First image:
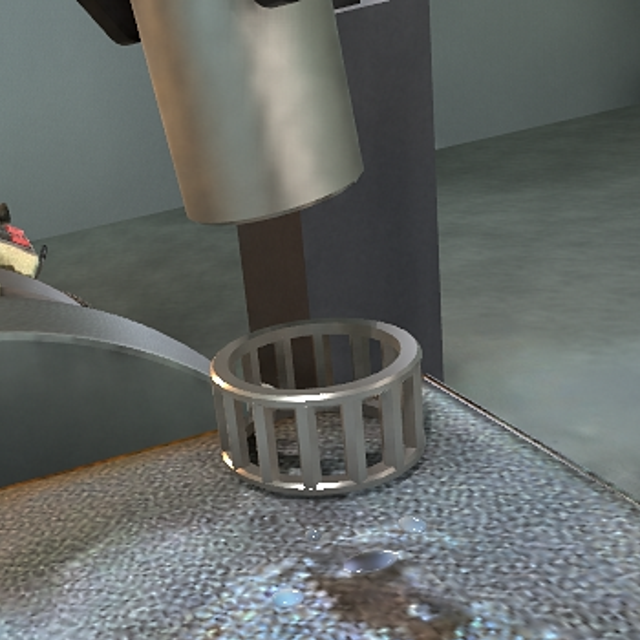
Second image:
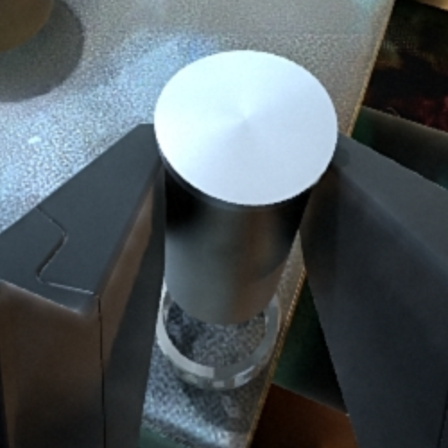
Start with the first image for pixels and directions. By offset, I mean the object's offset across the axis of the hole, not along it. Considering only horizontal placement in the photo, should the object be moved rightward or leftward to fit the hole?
It should be moved rightward.
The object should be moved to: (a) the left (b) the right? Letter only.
b
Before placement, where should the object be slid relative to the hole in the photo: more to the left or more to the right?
It should be slid more to the right.
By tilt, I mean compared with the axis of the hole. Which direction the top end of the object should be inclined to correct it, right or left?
It should be inclined to the right.
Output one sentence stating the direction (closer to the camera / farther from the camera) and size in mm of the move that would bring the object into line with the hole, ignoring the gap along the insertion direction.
Move it 0.8 mm farther from the camera.
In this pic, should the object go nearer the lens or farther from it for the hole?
Farther
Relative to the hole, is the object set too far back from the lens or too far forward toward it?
Too far forward toward the lens, 0.8 mm.
